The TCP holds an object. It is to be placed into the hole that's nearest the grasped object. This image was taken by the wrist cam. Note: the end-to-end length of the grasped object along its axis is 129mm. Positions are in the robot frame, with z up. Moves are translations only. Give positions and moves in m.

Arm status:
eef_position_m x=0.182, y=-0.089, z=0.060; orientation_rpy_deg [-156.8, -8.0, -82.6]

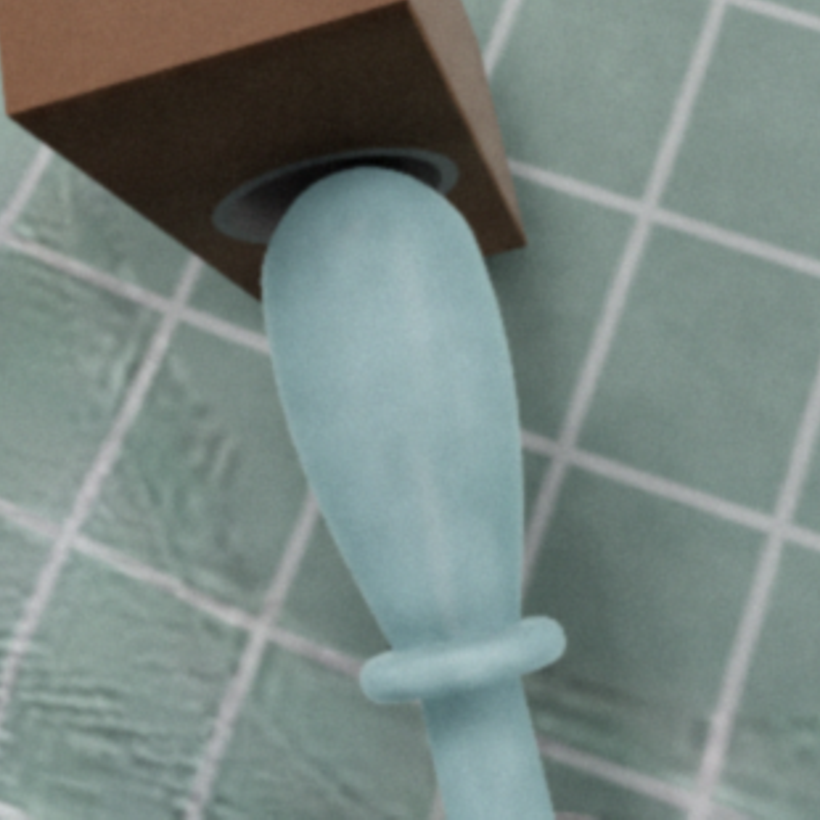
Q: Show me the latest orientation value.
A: [-156.8, -8.0, -82.6]

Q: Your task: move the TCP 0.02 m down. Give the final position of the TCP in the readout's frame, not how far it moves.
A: x=0.182, y=-0.089, z=0.040
